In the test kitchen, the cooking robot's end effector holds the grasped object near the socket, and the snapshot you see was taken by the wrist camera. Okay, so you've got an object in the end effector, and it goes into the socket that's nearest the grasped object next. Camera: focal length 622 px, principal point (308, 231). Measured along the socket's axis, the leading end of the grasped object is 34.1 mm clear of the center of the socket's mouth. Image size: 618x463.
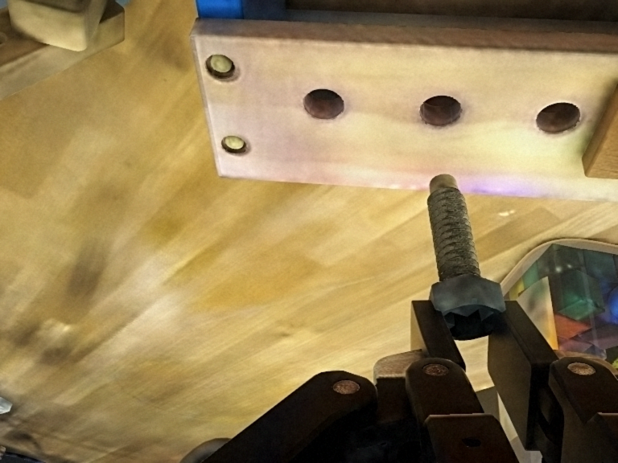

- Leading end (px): (442, 182)
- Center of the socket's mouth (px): (440, 111)
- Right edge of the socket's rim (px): (461, 110)
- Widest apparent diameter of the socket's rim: 42 px
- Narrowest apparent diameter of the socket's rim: 30 px
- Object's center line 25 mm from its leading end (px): (453, 245)
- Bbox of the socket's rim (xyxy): [419, 96, 461, 126]
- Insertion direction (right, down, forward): [0.10, -0.80, 0.59]
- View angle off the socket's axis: 42.9 degrees
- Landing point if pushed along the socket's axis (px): (439, 107)
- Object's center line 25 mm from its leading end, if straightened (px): (444, 247)
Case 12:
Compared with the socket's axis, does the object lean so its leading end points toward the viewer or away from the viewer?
Away
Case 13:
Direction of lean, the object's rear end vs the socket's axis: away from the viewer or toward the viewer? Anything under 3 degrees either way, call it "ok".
ok
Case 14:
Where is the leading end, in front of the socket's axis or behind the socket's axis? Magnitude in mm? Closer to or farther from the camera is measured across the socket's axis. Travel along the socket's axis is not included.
2.1 mm in front
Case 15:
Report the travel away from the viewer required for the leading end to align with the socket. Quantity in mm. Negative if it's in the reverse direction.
2.1
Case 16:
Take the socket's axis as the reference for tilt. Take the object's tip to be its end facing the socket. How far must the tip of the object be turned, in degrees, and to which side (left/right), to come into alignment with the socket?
5.8 degrees, right
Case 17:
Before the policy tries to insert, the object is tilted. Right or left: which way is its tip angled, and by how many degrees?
Left, 5.8 degrees
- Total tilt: 6.1 degrees
